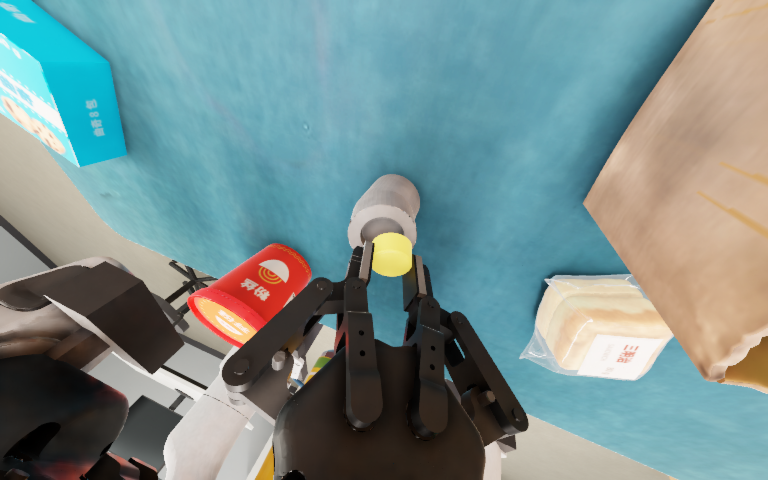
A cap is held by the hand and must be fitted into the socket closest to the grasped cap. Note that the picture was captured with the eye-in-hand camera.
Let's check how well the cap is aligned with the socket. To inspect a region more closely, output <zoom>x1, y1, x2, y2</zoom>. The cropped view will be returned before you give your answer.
<zoom>340, 170, 440, 270</zoom>
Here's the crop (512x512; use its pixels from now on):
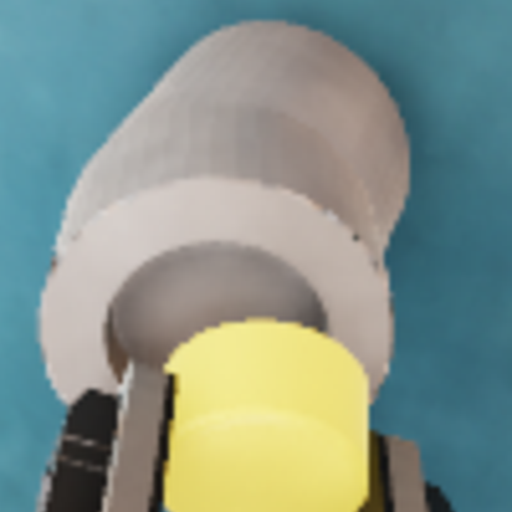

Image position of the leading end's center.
(264, 394)

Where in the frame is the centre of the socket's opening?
(216, 341)

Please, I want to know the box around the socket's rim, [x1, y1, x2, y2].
[104, 241, 330, 431]

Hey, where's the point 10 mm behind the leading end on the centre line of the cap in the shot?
(261, 446)

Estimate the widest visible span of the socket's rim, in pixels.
226

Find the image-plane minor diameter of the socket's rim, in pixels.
189

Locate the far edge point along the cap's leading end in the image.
(264, 459)

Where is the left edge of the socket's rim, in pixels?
(103, 341)

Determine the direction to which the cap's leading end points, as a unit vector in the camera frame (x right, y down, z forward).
[0.07, -0.72, 0.69]

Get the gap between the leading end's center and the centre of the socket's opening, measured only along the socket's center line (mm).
17.5

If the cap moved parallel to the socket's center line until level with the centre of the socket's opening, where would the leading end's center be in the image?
(262, 331)

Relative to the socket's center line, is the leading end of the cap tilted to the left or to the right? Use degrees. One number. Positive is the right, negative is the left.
+3

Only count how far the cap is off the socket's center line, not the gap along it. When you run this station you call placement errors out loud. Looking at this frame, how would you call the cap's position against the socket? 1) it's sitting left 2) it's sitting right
2

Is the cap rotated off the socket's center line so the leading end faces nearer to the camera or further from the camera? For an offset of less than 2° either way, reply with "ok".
Nearer

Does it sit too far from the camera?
No.

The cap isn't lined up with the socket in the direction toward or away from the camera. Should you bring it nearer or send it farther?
Farther
